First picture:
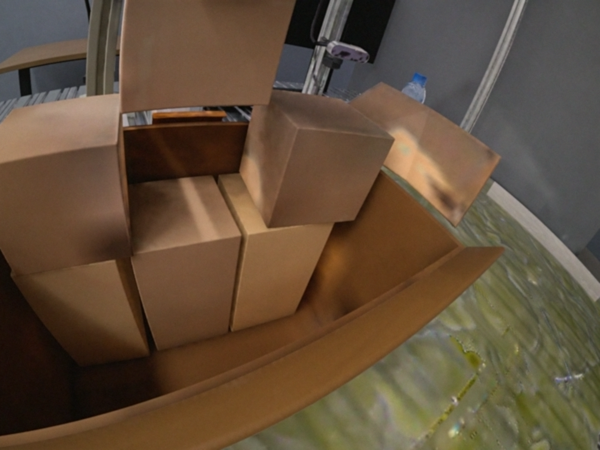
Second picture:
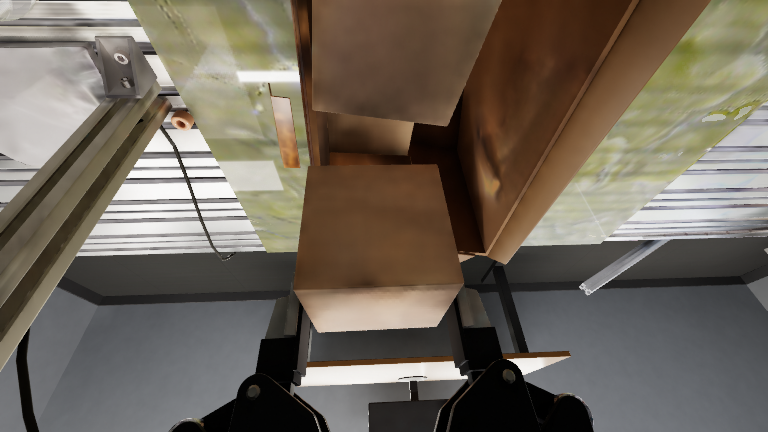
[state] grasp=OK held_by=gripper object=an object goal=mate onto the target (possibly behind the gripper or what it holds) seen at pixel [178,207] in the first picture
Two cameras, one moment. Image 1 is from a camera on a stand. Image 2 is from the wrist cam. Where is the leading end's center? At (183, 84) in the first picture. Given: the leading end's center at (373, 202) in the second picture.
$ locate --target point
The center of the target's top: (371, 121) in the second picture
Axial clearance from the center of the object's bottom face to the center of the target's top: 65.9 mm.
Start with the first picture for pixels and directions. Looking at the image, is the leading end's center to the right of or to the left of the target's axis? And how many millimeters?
0.2 mm left
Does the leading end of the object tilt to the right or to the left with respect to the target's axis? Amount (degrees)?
1 degree right
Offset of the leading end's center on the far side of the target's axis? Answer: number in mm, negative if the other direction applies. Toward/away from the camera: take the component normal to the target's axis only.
-0.1
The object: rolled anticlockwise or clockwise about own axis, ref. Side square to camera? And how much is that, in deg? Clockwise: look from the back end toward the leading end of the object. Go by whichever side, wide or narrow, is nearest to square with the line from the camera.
13 degrees anticlockwise
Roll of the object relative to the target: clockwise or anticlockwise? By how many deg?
3 degrees anticlockwise
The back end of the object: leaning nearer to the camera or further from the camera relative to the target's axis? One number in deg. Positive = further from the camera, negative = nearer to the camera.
-1
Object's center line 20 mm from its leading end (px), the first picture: (188, 38)
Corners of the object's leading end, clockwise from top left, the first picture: (119, 72), (222, 69), (270, 106), (120, 114)
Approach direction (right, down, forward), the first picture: [-0.25, 0.74, 0.62]
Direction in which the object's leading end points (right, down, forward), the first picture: [-0.25, 0.73, 0.64]
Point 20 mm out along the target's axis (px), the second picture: (371, 142)
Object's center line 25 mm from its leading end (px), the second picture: (375, 244)
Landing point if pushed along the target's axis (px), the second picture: (371, 121)
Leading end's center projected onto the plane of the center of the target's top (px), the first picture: (178, 207)
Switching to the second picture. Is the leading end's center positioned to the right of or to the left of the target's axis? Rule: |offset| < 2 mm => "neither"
neither
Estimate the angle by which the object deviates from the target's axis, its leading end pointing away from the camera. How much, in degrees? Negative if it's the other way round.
-1
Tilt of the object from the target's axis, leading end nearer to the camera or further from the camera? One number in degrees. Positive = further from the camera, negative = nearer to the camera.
-1
